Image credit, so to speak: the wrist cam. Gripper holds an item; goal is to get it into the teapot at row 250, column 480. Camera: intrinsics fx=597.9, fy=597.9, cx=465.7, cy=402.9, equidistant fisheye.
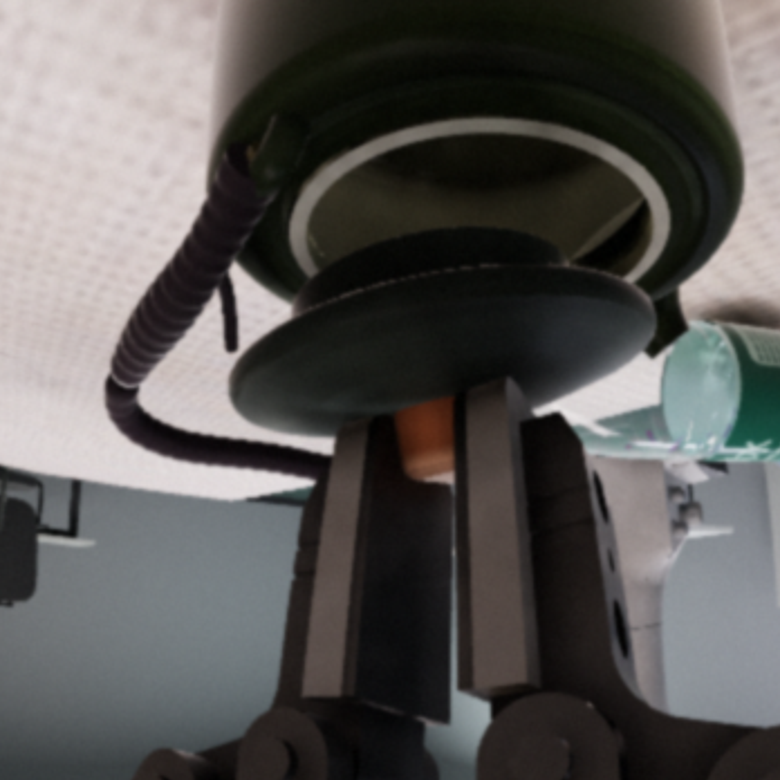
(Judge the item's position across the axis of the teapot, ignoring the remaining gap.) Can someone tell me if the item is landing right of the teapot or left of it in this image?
It's landing left of it.
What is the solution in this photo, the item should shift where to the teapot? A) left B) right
B
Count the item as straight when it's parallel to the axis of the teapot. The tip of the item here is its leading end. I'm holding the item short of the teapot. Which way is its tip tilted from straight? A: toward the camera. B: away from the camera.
A
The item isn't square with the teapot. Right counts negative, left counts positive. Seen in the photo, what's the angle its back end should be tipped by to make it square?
9.2°
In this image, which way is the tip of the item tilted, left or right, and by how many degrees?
Left, 9.2 degrees
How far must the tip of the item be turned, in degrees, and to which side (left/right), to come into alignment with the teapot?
9.2 degrees, right
